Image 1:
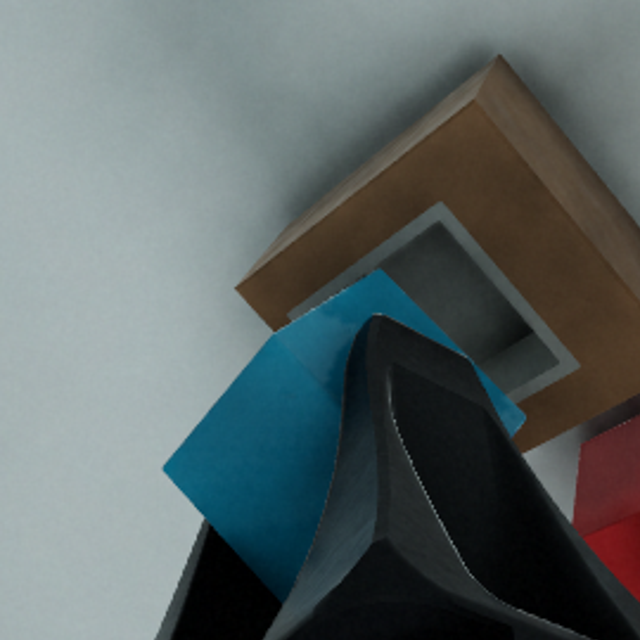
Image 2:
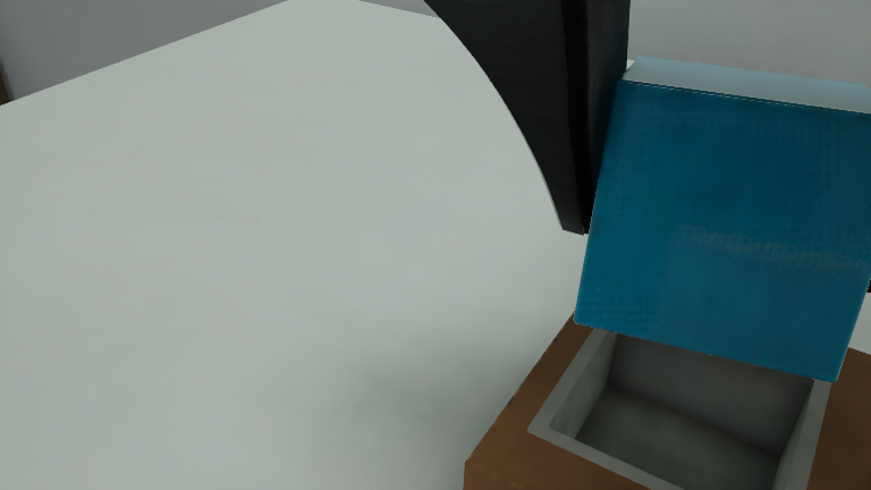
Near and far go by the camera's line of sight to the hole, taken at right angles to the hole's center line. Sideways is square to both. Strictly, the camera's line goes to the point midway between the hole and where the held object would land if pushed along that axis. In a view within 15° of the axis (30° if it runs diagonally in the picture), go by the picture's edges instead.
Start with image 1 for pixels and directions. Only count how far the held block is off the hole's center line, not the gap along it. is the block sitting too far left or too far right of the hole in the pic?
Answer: too far left
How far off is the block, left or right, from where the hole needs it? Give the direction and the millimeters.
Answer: 1.9 mm left
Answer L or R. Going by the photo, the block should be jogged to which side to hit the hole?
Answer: R
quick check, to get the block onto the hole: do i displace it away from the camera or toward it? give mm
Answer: toward the camera, 2.1 mm
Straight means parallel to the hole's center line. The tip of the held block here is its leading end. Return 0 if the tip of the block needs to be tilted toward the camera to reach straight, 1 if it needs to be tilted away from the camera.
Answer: 0
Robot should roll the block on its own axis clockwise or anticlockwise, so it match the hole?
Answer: clockwise
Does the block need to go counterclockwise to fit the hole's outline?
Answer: No
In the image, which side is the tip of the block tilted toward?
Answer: Right
